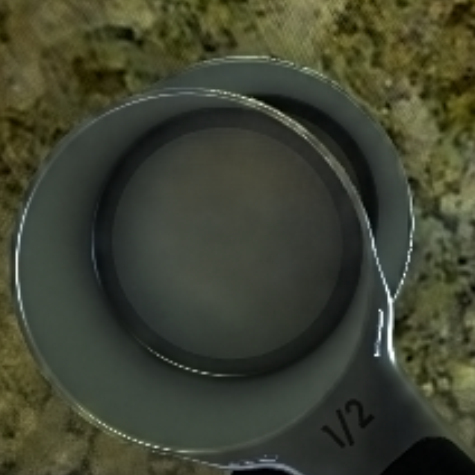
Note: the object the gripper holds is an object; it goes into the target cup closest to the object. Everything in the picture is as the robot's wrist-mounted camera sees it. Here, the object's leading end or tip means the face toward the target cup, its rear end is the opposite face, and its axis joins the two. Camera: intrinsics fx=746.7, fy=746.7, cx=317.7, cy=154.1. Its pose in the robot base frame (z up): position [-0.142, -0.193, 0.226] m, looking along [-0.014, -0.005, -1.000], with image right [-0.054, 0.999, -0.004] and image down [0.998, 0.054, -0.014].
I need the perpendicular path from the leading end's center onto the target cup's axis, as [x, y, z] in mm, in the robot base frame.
[-4.0, 2.8, 0.0]
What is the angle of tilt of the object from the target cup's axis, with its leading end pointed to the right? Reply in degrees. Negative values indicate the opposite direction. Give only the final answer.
5
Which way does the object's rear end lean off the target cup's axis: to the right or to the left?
Left
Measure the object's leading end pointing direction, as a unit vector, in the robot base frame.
[-0.08, 0.08, -0.99]
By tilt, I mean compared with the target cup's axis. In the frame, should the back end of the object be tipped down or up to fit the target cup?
up
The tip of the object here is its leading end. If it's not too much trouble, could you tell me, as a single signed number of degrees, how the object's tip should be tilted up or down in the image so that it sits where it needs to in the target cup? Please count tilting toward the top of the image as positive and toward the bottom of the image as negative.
-4°
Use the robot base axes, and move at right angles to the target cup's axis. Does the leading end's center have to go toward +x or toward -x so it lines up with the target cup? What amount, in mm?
4 mm -x
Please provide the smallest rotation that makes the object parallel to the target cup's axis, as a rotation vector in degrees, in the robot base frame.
[-5, -5, 0]
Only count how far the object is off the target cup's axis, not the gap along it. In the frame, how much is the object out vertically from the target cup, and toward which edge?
4 mm, toward the bottom edge
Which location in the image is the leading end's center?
x=226, y=243
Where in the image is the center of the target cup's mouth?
x=245, y=222
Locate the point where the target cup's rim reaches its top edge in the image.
x=245, y=60
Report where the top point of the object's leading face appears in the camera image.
x=224, y=104
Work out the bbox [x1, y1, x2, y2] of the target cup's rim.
[86, 60, 406, 385]
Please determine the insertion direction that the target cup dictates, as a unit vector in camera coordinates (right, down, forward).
[0.00, 0.01, 1.00]
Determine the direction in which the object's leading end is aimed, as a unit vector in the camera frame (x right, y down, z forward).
[0.09, -0.06, 0.99]
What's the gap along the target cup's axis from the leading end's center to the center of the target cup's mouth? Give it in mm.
Hard to tell from nearly end-on: about 0 to 21 mm. A side view would help.
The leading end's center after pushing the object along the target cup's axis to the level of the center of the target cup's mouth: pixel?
x=233, y=237
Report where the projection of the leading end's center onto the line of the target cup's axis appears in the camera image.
x=239, y=227
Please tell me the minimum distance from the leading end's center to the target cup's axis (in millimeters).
5
